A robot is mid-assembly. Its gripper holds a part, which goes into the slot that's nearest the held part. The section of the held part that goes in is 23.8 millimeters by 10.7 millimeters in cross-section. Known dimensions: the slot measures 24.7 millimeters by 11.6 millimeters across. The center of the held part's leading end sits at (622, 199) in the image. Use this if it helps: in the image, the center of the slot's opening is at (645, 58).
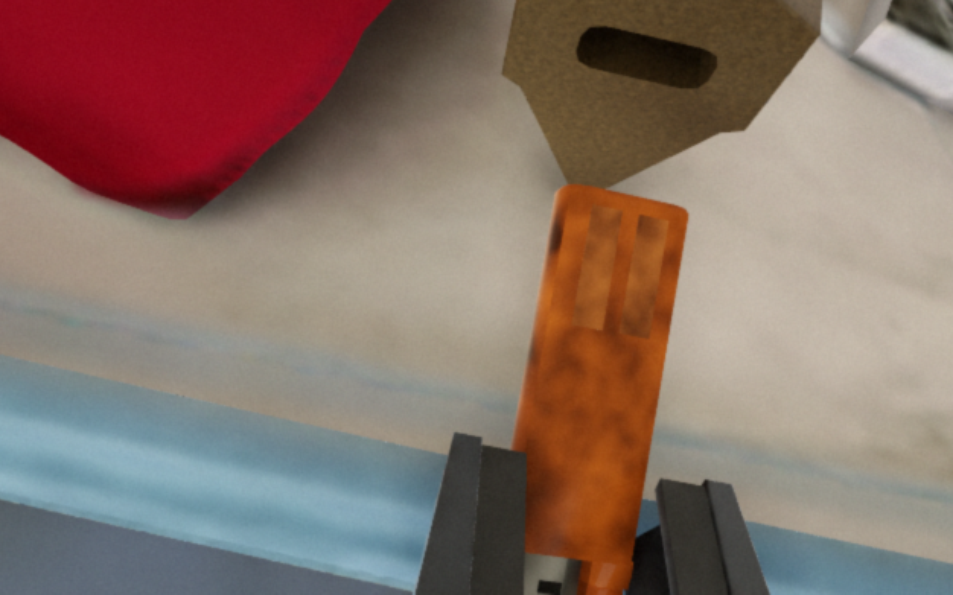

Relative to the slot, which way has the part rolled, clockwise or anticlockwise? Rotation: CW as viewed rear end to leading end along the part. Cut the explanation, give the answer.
Clockwise

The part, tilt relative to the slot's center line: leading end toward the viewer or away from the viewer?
Toward

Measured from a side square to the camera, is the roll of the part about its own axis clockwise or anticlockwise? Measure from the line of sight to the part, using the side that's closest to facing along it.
Clockwise

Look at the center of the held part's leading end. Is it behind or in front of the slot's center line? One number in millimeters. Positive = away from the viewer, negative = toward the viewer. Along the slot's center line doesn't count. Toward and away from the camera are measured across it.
8.8

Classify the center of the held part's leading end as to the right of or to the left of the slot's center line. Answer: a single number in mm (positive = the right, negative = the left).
-0.4

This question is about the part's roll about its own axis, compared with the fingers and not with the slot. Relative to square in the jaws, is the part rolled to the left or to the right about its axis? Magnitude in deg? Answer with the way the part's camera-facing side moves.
Right, 6°

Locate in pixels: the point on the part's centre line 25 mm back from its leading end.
(599, 337)

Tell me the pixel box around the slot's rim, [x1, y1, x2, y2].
[575, 26, 716, 88]

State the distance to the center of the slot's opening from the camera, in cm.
14.4 cm

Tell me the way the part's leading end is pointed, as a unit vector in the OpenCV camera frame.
[0.18, -0.98, 0.06]

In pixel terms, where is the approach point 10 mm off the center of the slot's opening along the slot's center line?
(638, 105)

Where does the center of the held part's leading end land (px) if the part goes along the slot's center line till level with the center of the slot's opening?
(638, 89)
